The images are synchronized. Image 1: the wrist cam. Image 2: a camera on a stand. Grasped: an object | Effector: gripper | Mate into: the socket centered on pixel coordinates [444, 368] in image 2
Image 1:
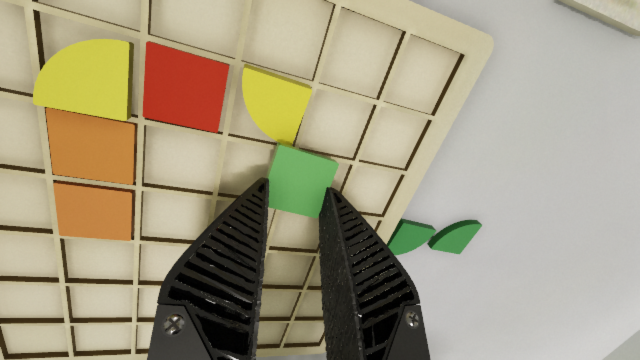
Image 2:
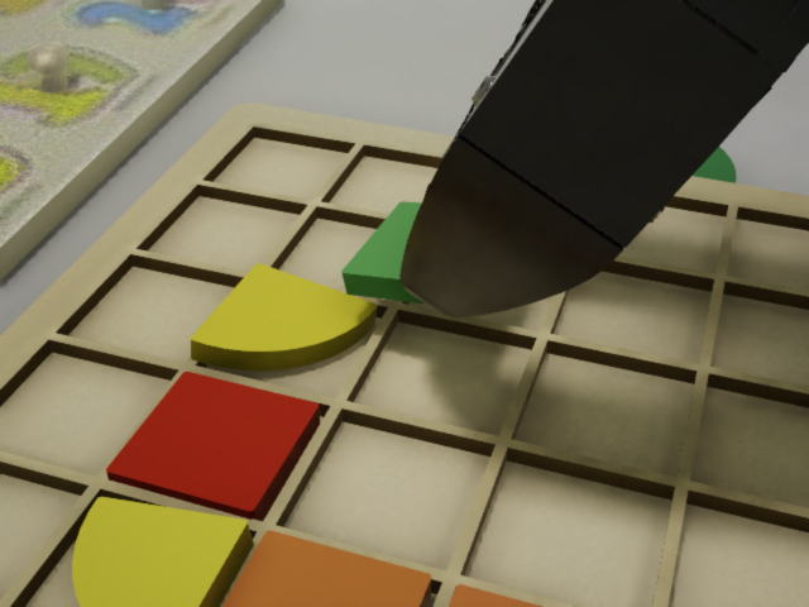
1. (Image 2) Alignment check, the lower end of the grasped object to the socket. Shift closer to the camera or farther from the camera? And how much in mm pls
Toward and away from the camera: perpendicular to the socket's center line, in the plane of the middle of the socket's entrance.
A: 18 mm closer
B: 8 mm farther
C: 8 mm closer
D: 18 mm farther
A

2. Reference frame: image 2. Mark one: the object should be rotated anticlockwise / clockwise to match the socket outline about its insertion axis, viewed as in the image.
anticlockwise

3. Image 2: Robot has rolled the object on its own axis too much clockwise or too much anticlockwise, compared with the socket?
clockwise

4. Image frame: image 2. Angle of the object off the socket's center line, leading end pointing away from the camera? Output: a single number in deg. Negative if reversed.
-3

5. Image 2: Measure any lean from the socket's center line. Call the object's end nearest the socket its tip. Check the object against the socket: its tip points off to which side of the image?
Right

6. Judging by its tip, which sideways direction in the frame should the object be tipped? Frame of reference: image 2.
Left
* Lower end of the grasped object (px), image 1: [297, 180]
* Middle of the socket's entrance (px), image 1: [254, 174]
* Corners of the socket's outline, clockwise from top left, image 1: [226, 140], [292, 153], [277, 204], [217, 196]
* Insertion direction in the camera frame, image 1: [-0.22, -0.50, 0.84]
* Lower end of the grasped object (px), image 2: [437, 262]
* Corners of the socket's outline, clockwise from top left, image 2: [397, 308], [538, 337], [499, 436], [344, 400]
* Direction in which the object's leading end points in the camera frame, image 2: [0.17, 0.82, 0.55]
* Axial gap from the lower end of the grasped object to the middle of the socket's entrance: 11 mm
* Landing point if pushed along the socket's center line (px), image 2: [436, 309]
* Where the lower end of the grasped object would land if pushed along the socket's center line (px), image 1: [293, 168]

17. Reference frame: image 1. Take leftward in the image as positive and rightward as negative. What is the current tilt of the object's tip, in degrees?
3°
